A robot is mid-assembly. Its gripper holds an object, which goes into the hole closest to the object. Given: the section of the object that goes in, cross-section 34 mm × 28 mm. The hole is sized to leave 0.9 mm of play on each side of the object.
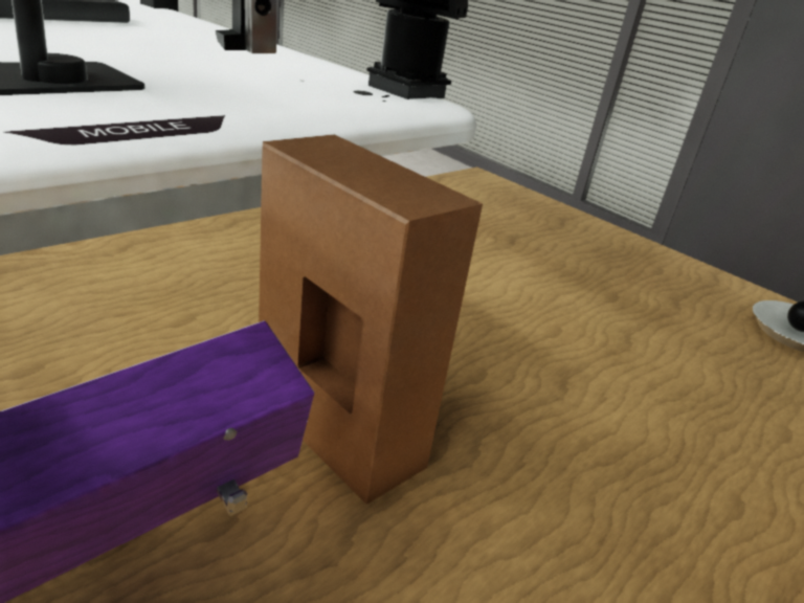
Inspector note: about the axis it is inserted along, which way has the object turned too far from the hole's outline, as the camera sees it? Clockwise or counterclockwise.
clockwise
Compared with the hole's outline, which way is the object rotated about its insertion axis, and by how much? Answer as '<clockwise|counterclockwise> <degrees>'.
clockwise 16
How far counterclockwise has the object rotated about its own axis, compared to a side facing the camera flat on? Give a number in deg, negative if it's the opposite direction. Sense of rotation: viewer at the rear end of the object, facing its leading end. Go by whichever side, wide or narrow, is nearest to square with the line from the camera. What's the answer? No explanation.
29
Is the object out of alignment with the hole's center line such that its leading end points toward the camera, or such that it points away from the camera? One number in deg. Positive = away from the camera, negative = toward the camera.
-6
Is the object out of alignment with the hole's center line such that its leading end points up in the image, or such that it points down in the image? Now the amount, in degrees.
Up, 1°
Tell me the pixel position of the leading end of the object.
(283, 389)
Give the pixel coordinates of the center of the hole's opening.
(327, 345)
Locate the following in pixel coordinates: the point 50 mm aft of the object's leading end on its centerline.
(102, 466)
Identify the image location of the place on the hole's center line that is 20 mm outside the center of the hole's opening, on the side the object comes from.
(272, 365)
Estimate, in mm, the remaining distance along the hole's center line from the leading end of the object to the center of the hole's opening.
19.9 mm
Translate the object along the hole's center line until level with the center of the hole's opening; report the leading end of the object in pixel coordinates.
(337, 367)
